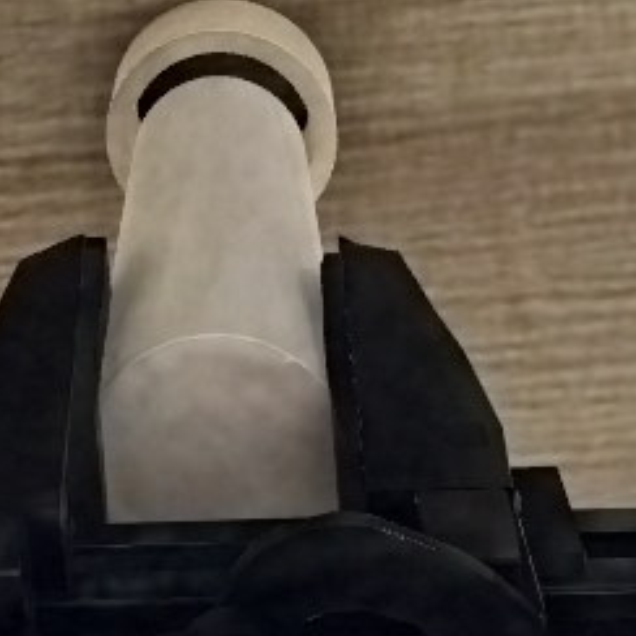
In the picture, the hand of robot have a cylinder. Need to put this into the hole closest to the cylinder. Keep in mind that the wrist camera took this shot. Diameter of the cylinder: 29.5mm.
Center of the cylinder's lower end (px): (219, 159)
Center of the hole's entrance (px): (221, 139)
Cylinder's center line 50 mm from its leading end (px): (218, 290)
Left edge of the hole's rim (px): (129, 133)
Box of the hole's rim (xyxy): [131, 54, 311, 223]
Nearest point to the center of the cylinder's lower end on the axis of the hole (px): (220, 160)
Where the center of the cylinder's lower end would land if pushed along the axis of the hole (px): (220, 138)
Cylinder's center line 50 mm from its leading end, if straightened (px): (212, 329)
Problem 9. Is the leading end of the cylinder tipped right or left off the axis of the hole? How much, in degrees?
Left, 1°
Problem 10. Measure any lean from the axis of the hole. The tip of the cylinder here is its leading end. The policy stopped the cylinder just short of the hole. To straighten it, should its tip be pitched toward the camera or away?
Its tip should be pitched toward the camera.
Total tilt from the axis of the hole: 7°
